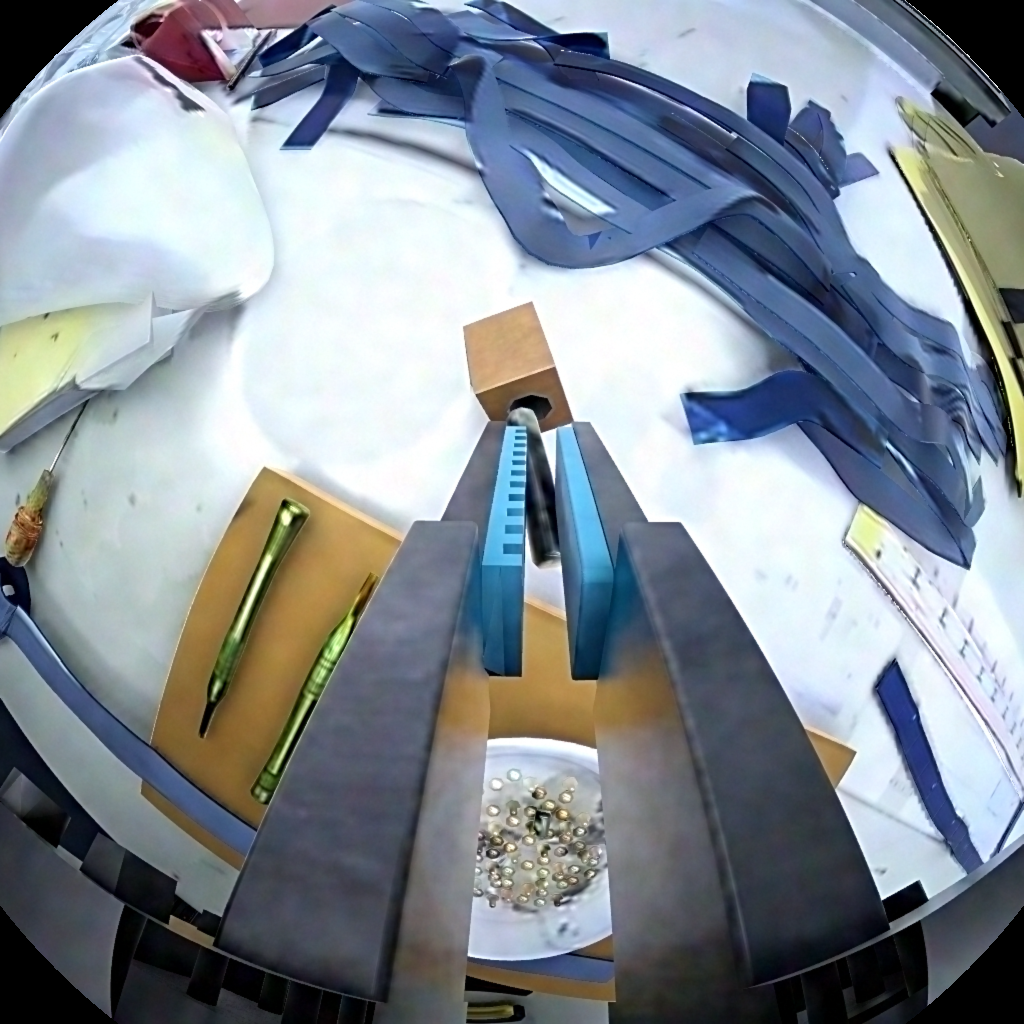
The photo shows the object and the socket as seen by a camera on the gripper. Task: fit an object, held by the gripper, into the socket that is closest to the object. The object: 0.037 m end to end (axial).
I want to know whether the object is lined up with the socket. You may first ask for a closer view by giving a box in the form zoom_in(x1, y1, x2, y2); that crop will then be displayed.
zoom_in(440, 350, 610, 520)
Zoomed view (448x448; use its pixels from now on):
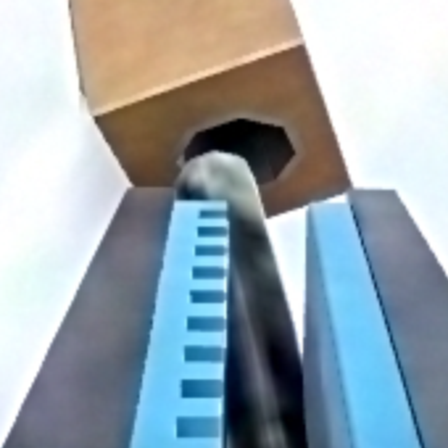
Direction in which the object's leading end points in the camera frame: [-0.15, -0.87, 0.48]

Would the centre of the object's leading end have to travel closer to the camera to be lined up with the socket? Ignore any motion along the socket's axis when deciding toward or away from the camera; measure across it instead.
No

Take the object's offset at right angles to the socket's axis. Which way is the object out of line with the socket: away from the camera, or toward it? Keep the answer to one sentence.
It is out of line toward the camera.
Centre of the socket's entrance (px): (236, 157)
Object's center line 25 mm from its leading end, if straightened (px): (270, 414)
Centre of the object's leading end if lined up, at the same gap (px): (242, 179)
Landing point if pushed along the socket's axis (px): (206, 149)
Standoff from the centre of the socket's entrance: 0.0027 m
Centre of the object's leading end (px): (211, 172)
